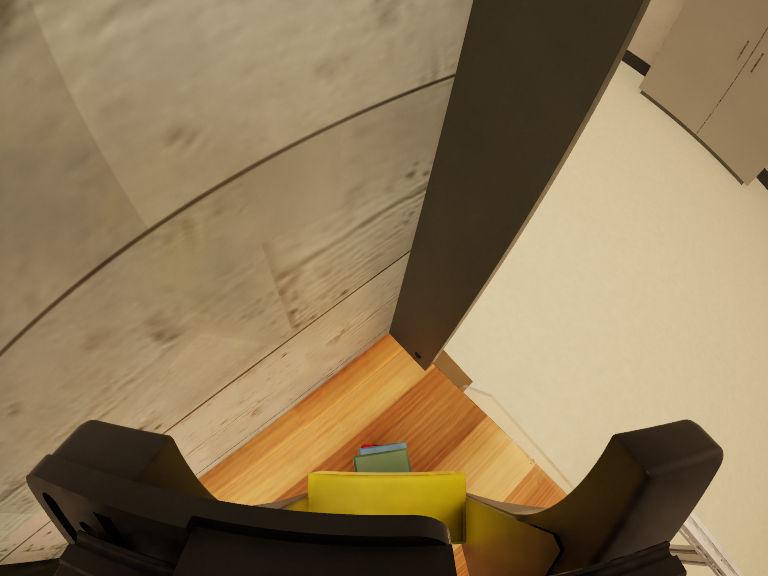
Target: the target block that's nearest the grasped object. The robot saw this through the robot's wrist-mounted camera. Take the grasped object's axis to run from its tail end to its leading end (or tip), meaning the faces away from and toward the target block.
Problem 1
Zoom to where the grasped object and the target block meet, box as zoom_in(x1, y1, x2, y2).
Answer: zoom_in(300, 366, 510, 576)
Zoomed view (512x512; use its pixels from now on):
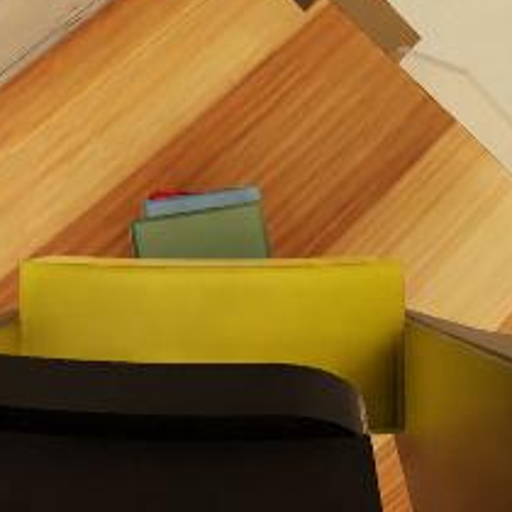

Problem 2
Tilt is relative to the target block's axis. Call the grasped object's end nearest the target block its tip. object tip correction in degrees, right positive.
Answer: -4

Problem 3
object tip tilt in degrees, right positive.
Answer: 4

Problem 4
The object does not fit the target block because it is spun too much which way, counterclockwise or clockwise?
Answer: clockwise

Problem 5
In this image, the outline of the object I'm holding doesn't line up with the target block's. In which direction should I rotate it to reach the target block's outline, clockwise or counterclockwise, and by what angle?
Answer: Counterclockwise, 10°.

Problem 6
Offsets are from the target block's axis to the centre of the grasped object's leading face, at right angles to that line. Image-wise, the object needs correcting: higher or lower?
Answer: Higher

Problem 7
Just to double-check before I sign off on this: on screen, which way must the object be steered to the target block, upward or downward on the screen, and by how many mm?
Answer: Upward, 10.9 mm

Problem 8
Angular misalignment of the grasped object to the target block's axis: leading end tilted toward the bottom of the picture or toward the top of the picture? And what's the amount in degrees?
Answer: 2 degrees up

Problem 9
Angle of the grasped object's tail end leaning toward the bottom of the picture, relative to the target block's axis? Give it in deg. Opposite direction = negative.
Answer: 2

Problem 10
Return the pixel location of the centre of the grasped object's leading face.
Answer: (210, 334)

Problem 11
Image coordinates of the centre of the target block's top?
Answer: (207, 274)

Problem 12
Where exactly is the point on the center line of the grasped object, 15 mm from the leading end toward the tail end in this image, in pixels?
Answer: (211, 345)

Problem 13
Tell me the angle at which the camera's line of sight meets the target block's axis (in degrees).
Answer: 5

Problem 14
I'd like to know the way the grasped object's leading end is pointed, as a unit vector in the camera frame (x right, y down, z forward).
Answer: [-0.01, 0.43, 0.90]

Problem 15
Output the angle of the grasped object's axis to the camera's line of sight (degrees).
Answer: 7

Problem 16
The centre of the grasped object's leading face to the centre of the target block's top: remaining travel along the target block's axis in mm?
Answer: Hard to tell from nearly end-on: about 21 to 42 mm. A side view would help.

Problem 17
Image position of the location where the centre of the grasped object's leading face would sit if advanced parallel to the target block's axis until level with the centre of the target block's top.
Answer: (198, 323)
